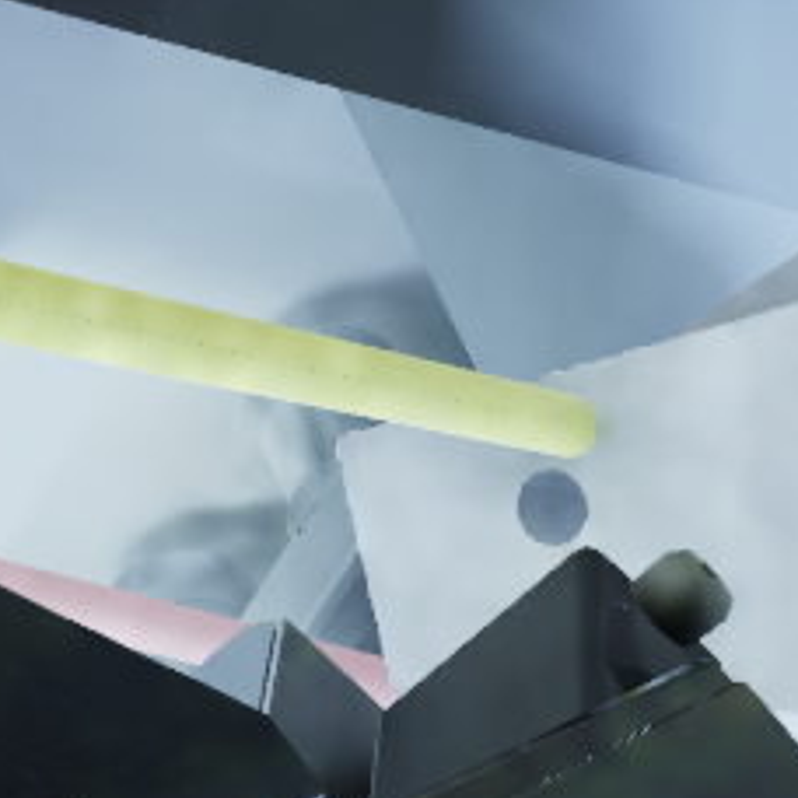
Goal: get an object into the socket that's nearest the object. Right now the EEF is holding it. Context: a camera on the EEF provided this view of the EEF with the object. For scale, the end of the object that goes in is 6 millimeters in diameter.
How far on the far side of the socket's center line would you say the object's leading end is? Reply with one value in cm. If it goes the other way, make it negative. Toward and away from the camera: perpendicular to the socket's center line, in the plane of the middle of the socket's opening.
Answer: -0.26

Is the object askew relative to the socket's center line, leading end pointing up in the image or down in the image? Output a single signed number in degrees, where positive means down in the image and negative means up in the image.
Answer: +1

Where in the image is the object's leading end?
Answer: (567,425)

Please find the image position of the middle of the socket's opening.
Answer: (552,507)

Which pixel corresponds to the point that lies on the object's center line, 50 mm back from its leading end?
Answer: (295,366)

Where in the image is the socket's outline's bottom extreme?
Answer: (547,546)

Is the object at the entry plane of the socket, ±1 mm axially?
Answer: no

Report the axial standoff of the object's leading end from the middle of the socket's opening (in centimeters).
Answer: 0.44 cm

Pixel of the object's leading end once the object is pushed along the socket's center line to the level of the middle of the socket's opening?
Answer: (587,429)

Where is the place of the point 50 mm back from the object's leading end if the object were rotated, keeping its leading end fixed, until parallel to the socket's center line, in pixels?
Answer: (298,376)
